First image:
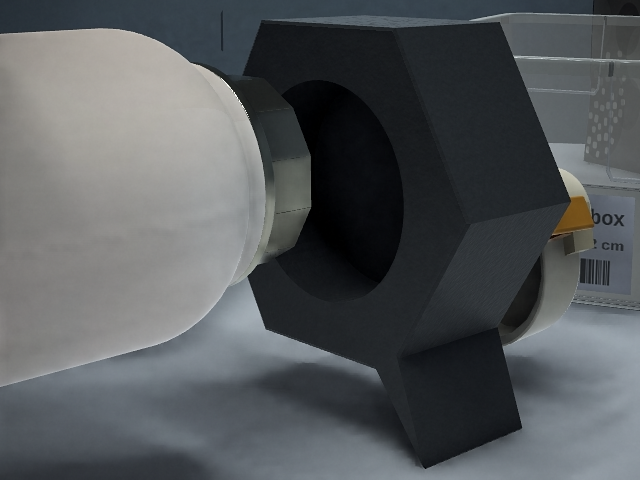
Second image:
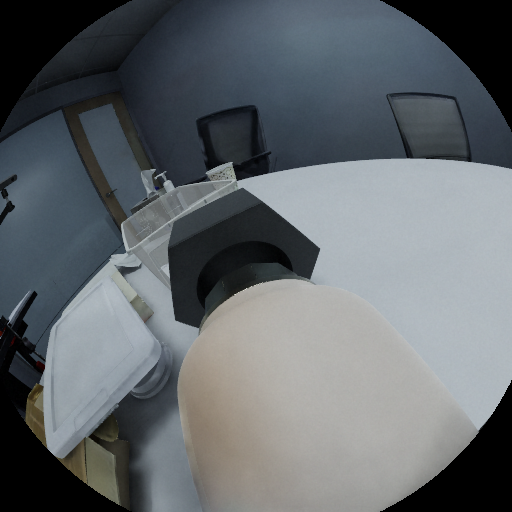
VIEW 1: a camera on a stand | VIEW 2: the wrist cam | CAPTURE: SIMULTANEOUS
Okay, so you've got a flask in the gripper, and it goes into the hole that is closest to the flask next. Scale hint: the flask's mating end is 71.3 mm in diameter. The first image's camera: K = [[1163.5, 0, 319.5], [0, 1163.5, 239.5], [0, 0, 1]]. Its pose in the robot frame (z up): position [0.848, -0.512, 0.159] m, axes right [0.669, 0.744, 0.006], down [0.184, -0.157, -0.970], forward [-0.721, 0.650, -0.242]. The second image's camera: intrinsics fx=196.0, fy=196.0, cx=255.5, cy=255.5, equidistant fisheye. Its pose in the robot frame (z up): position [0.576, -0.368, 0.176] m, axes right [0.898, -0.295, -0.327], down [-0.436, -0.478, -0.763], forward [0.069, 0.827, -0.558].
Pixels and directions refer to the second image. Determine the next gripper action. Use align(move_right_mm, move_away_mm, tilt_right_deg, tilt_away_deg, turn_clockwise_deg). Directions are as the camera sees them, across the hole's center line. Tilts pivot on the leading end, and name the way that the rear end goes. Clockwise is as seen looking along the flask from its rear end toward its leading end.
align(0.1, 11.8, 0, 0, 0)
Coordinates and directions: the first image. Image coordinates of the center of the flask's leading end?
(249, 168)
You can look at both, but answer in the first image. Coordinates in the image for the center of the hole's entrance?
(323, 192)
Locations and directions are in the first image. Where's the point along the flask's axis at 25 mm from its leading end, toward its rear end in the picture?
(183, 179)
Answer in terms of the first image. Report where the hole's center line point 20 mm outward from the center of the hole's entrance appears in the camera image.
(276, 201)
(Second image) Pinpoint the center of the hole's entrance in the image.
(247, 287)
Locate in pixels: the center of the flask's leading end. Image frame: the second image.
(255, 305)
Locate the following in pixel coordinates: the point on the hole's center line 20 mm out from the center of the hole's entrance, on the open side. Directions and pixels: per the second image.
(255, 305)
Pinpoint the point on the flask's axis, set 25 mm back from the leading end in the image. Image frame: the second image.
(270, 339)
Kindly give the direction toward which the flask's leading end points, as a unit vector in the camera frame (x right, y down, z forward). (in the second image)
[-0.30, -0.48, 0.82]
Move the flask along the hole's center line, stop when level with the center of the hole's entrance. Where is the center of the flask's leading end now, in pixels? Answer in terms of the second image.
(242, 275)
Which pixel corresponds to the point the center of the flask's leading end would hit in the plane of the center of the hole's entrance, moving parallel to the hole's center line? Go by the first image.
(324, 157)
